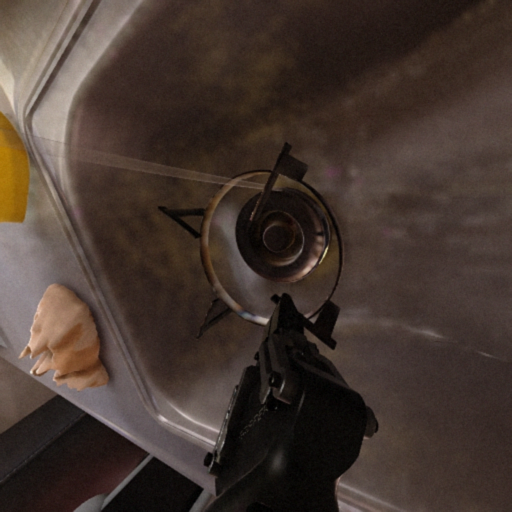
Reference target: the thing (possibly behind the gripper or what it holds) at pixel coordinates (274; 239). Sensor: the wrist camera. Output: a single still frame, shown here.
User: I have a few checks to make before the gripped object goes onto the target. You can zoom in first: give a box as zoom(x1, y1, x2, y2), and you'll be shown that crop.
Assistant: zoom(170, 130, 400, 360)
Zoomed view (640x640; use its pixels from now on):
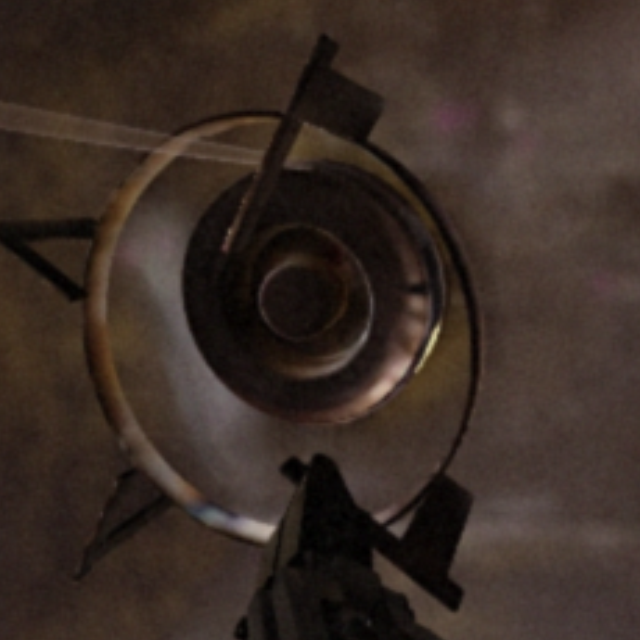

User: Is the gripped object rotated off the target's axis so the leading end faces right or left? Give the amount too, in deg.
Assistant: right, 2°

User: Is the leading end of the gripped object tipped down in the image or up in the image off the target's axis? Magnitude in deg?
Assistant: down, 5°

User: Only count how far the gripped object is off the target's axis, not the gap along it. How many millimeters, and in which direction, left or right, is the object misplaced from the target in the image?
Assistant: 8.8 mm, right

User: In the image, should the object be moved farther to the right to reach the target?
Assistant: No
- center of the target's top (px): [291, 304]
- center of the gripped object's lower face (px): [259, 339]
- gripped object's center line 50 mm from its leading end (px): [195, 365]
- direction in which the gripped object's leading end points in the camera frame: [0.50, -0.21, 0.84]

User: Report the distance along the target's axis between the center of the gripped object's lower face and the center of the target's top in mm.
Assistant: Can't tell exactly at this size: roughly 36 to 68 mm. A closer look would settle it.
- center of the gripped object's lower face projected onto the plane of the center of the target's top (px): [306, 308]
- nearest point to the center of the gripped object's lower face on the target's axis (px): [241, 334]
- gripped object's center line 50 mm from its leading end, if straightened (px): [200, 378]
